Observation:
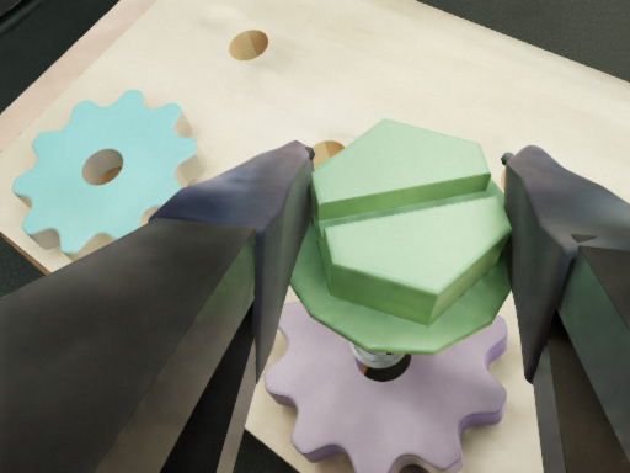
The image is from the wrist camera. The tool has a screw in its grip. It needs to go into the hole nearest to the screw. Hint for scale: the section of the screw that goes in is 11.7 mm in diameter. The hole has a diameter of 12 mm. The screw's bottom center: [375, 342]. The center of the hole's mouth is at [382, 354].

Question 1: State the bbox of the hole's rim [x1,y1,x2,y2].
[355, 327, 411, 381]

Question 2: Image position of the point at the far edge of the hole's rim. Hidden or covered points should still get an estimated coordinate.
[373, 329]

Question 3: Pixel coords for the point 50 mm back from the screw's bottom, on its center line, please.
[399, 227]

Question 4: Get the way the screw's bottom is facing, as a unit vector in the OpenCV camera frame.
[0.01, 0.46, 0.89]

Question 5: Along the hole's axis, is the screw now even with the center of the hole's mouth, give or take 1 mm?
no

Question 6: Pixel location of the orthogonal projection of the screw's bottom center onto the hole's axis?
[377, 340]

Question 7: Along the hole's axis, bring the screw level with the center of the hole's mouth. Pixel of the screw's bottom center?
[380, 356]

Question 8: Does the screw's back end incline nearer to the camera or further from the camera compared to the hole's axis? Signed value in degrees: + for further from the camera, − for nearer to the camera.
-6

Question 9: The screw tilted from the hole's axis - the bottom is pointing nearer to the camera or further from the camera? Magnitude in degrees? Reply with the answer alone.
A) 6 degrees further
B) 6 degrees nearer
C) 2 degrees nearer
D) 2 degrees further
A
